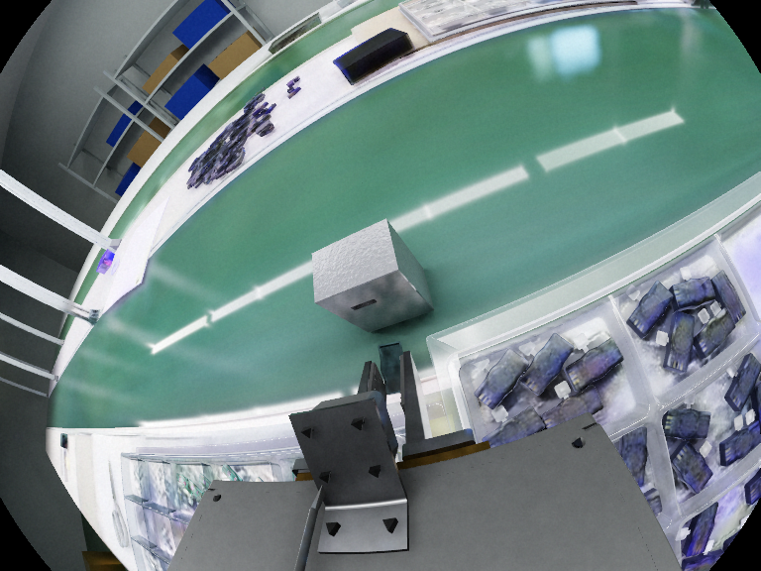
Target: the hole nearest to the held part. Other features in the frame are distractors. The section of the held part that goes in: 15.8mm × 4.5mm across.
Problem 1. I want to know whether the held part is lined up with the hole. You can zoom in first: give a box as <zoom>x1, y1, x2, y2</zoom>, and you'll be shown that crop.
<zoom>300, 250, 450, 400</zoom>
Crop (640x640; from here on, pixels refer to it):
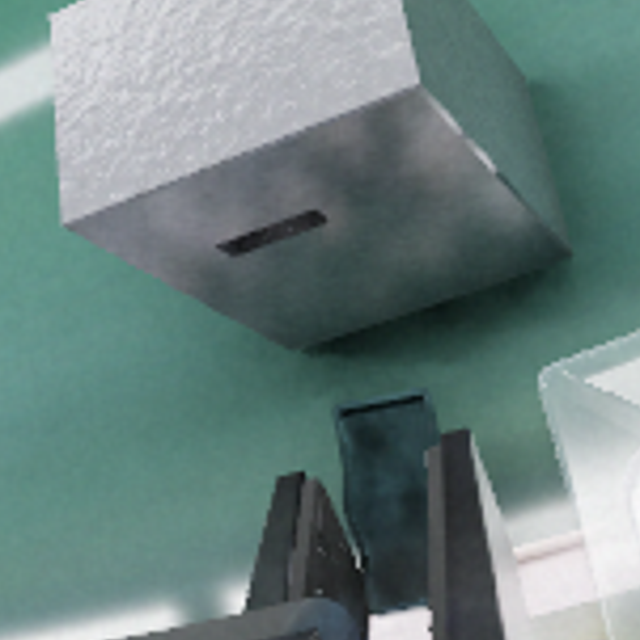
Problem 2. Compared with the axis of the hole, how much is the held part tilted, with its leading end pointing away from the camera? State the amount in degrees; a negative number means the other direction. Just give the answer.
1.0
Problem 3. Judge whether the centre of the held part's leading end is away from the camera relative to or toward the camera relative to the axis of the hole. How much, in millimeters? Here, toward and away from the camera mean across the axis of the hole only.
Away, 18 mm
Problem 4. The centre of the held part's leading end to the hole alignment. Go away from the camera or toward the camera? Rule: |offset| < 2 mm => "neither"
Toward
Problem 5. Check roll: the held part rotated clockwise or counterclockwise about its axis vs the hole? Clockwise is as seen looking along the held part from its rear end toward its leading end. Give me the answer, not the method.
Clockwise
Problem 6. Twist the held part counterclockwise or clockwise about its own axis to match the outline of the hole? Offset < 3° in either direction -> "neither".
Counterclockwise
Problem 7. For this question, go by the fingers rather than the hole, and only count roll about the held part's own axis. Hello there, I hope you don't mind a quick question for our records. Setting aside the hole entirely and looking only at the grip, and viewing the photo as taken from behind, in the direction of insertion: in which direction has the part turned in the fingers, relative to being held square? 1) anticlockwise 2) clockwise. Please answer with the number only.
2
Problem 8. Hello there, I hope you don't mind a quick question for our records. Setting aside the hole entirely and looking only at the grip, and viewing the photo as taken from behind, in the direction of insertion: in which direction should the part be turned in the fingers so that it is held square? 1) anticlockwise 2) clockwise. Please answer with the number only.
1
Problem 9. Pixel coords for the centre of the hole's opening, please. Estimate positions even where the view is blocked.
[272, 233]
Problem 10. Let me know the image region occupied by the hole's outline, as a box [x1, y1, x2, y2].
[213, 208, 332, 257]
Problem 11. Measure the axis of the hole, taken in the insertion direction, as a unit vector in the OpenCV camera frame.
[-0.16, -0.86, 0.49]
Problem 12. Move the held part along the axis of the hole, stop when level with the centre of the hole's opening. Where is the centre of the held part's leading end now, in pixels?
[356, 269]
